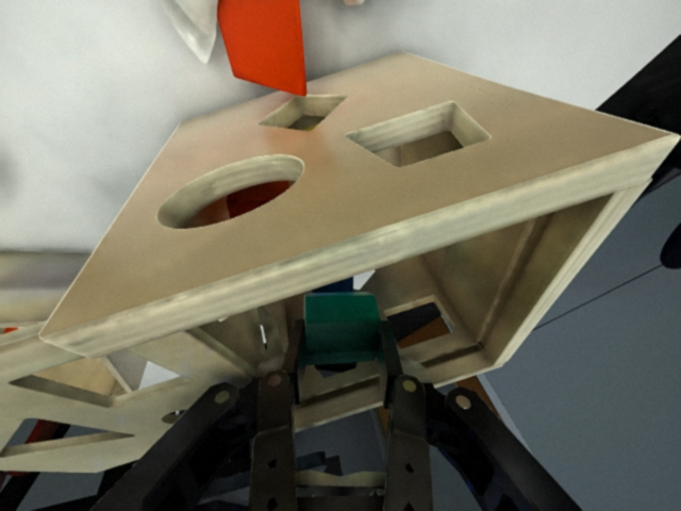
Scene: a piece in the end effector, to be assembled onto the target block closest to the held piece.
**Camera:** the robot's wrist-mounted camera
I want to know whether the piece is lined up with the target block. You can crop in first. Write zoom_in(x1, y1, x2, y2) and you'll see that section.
zoom_in(240, 230, 410, 400)
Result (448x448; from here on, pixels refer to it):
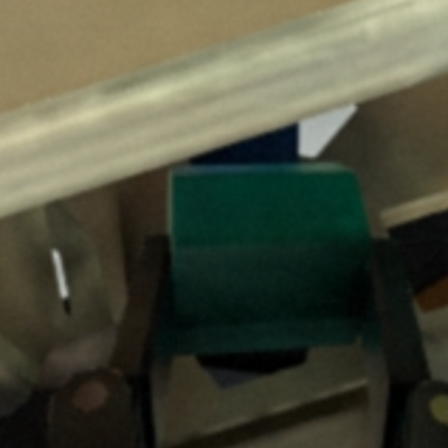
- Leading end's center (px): (251, 182)
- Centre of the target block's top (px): (244, 146)
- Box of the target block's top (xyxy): [180, 96, 301, 190]
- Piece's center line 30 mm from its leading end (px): (265, 301)
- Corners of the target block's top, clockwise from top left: (180, 119), (301, 96), (300, 168), (193, 190)
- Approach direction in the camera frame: [-0.22, -0.69, 0.69]
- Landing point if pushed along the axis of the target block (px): (242, 147)
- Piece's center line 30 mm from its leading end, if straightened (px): (281, 296)
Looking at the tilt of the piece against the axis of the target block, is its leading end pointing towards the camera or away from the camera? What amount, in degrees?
Towards, 1 degree
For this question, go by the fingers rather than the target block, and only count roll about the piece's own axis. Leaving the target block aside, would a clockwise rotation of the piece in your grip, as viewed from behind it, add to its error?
Yes
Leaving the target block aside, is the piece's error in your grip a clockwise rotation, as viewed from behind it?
Yes
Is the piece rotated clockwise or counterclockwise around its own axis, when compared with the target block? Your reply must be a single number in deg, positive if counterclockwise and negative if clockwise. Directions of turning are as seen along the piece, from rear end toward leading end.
-8
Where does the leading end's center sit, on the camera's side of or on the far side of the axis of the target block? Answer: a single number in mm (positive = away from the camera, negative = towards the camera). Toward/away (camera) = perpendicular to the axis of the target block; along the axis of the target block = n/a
0.1
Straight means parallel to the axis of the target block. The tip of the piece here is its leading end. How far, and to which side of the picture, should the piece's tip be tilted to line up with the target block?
7° to the left
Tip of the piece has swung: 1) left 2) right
2
